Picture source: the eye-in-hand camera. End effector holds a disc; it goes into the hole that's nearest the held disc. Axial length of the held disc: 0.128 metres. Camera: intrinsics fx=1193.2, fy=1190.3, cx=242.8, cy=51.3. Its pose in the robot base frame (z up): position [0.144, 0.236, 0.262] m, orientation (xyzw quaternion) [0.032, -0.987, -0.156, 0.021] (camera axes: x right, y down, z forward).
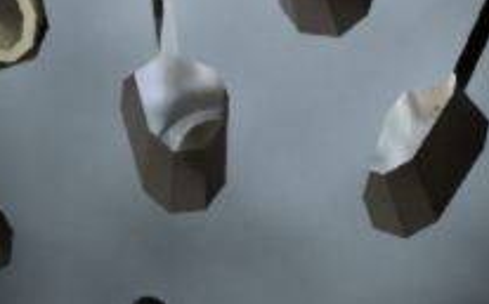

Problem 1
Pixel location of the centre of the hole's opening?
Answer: [219, 179]

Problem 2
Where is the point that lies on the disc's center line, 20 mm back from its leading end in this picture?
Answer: [219, 213]

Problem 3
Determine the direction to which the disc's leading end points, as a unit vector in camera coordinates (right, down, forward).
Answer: [-0.03, -0.33, 0.94]

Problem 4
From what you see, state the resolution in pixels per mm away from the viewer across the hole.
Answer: 5.6

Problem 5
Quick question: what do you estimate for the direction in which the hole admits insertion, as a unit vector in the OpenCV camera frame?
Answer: [-0.03, -0.31, 0.95]

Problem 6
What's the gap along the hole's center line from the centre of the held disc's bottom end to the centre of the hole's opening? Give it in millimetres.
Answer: 2.6 mm

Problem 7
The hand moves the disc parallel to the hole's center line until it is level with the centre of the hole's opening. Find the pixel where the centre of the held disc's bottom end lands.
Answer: [217, 150]

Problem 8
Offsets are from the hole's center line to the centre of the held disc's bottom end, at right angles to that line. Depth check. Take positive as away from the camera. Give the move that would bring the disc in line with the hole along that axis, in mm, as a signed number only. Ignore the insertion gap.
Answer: +5.1

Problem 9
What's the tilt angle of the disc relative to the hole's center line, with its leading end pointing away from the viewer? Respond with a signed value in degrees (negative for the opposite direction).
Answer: -1

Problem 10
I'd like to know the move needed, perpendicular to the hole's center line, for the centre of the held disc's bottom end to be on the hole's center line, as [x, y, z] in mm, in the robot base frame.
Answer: [-0.6, 5.1, 0.0]

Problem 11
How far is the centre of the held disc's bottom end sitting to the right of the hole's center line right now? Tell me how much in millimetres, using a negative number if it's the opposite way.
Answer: -0.1

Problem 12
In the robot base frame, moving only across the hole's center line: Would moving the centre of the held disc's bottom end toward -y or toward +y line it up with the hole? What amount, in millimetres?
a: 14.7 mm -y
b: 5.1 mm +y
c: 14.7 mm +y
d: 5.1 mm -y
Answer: b

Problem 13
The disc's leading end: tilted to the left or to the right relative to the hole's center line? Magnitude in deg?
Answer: 0 degrees

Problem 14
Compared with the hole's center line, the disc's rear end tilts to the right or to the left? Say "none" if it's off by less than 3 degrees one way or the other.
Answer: none
